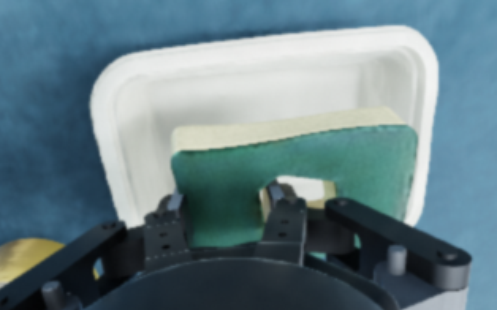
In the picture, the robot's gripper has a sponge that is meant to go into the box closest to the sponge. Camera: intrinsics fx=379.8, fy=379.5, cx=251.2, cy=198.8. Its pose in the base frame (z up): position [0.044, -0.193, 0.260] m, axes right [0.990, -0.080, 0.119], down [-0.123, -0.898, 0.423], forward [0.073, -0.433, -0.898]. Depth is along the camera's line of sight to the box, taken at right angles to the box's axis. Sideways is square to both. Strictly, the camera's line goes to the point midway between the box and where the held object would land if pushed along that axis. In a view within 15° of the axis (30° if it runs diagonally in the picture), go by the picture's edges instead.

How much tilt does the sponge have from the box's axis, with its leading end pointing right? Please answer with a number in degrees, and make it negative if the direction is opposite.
5
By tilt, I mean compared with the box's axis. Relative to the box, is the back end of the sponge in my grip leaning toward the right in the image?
No
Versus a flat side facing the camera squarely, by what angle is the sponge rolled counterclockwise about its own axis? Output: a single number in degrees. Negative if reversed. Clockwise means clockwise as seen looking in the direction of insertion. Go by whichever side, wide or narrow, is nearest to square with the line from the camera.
-13
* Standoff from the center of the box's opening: 12.6 mm
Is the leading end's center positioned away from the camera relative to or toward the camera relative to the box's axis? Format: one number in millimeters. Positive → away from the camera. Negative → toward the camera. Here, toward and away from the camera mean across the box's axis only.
6.2
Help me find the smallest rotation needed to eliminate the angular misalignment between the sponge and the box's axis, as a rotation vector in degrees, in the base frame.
[-8, 3, 0]
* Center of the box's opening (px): (276, 161)
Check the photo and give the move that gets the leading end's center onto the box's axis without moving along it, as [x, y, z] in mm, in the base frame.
[-1.4, 6.2, 0.0]
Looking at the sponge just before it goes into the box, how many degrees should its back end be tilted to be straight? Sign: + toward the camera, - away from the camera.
+6°
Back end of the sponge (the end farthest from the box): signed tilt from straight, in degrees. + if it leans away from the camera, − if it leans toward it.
6°
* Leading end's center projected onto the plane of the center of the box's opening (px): (278, 171)
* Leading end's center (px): (283, 180)
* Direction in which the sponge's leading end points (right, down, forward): [-0.08, -0.54, 0.84]
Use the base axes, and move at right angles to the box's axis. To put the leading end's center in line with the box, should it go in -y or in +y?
+y
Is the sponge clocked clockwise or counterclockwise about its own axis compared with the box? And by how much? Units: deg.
0°
